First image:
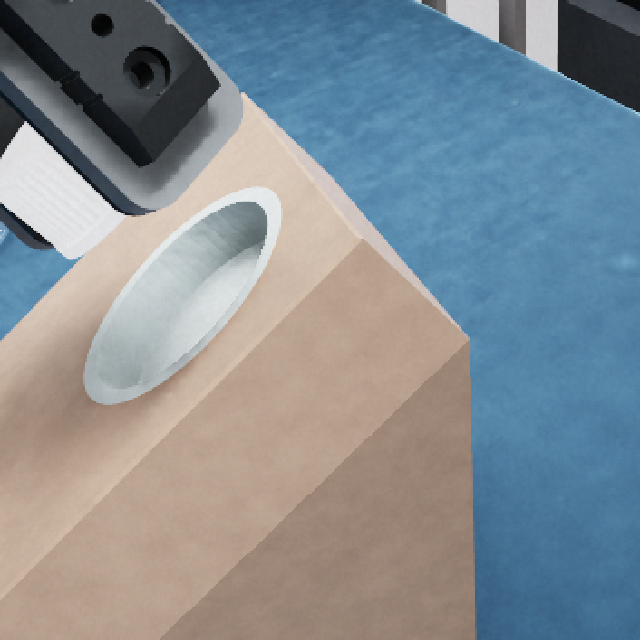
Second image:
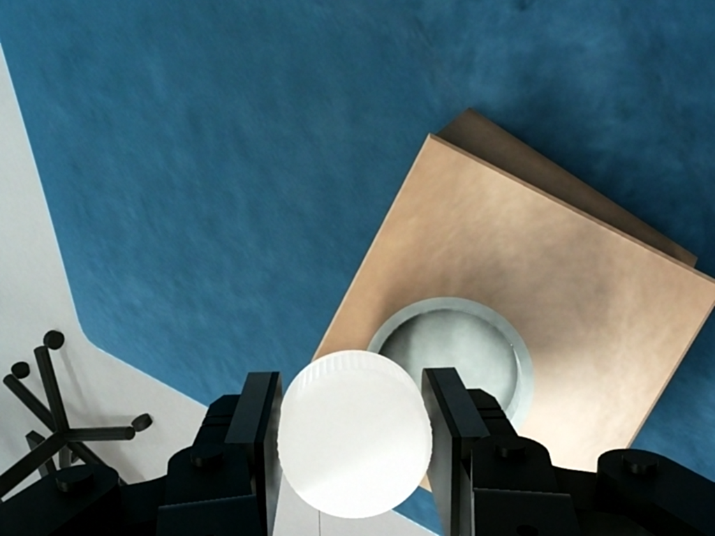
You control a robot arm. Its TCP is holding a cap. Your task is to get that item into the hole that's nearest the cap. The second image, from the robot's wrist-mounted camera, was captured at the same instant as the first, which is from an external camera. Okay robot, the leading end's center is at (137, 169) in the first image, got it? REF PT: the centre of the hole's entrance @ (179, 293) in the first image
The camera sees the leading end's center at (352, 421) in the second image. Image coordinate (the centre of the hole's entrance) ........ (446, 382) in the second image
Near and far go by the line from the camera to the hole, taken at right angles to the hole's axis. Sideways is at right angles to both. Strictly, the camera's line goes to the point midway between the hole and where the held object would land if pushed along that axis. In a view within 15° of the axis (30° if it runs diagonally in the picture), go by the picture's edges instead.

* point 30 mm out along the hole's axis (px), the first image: (40, 171)
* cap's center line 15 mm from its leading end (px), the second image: (355, 445)
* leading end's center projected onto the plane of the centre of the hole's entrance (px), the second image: (362, 390)
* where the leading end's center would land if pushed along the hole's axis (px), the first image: (257, 278)

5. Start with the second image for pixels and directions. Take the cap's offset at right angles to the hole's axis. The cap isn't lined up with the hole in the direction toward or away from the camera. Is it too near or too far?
Too far

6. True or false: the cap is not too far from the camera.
False

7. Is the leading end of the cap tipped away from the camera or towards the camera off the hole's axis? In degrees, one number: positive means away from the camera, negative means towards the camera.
1

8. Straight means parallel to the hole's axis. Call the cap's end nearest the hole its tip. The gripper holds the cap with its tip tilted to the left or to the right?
The tip is tilted to the left.

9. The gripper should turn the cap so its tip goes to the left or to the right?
So the tip goes to the right.

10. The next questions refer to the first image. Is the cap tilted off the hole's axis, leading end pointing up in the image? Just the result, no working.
yes
